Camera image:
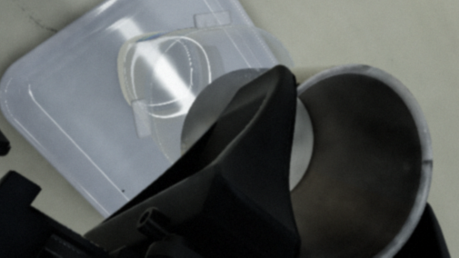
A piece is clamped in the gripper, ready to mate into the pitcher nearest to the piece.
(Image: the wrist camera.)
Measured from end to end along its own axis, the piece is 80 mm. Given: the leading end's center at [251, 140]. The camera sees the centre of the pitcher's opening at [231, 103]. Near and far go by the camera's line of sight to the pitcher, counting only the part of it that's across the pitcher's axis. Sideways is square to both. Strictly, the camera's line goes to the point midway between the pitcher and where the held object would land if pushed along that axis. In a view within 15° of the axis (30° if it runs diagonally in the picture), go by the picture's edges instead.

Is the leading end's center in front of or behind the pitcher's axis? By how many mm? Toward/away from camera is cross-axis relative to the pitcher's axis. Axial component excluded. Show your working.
Leading end at [251, 140], pitcher at [231, 103]
Gap along the axis ≈ 10.5 mm
Pushed straight in, it lands at [243, 136]
Its miss has a component of 25.3 px away from the viewer
Scale that way ≈ 1.85 px/mm
Offset = 25.3 / 1.85 = 13.7 mm
Answer: behind, 13.7 mm
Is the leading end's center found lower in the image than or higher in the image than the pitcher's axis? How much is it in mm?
lower, 11.8 mm
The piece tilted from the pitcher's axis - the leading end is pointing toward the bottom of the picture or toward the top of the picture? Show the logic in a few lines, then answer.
Leading end at [251, 140]
50 mm back along its center line: [305, 157]
If it were straight, that would be at [302, 170]
The difference has a component of 13.2 px toward the top of the picture
At about 2.64 px/mm, that's 13.2 / 2.64 = 5.0 mm
Its back end leans asin(5.0 / 50) = 6° that way, so its leading end points toward the bottom of the picture
Answer: down
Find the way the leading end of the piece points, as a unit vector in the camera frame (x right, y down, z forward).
[-0.47, -0.04, 0.88]
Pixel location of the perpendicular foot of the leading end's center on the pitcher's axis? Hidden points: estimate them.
[239, 106]
